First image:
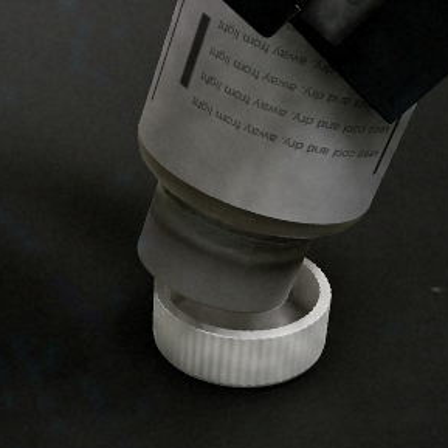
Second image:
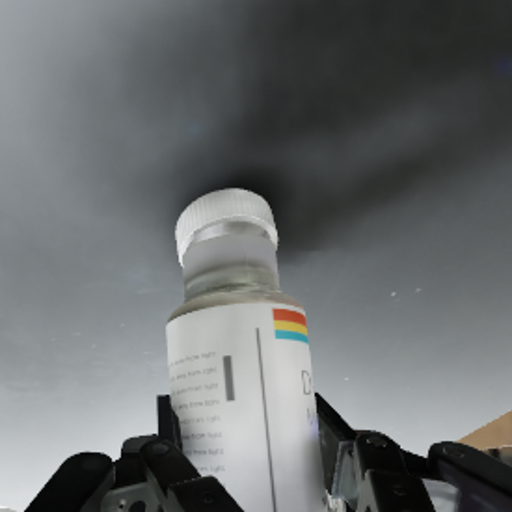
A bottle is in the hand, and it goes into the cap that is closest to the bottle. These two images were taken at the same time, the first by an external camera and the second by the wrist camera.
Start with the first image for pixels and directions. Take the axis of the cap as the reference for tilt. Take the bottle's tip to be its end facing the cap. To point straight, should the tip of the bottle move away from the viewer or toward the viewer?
away

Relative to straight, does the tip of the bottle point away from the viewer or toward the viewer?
toward

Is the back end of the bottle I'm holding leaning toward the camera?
No.

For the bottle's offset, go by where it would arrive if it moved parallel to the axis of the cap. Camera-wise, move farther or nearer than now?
Farther

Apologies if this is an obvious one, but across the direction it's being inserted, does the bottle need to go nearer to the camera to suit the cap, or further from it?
further

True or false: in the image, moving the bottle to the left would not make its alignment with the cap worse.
False

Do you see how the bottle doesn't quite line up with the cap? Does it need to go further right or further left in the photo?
It needs to go further right.

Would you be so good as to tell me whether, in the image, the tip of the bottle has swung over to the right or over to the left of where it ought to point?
It has swung 16° over to the left.

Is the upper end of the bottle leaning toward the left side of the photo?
No

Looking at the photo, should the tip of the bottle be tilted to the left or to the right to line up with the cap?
To the right.
